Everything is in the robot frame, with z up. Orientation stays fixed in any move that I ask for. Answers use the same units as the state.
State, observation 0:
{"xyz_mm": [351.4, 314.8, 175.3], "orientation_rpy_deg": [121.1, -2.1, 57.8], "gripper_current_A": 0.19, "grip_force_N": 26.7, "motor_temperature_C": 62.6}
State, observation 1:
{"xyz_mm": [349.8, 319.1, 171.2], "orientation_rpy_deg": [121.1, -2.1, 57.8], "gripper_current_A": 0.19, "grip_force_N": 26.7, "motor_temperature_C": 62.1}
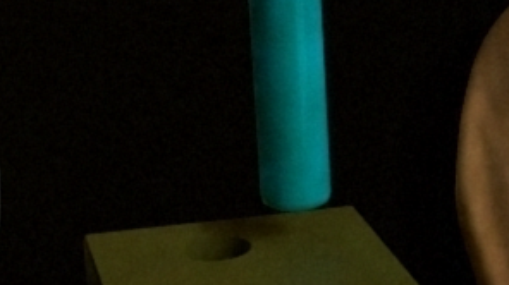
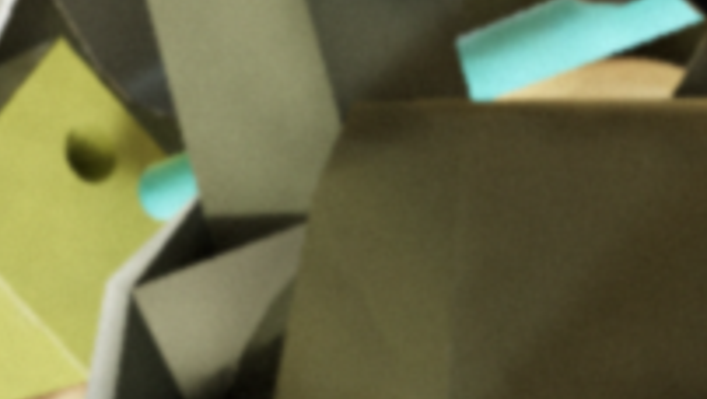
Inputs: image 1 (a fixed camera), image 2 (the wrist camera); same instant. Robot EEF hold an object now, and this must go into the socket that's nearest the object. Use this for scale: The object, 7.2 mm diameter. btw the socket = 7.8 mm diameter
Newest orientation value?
[121.1, -2.1, 57.8]

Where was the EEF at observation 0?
[351.4, 314.8, 175.3]
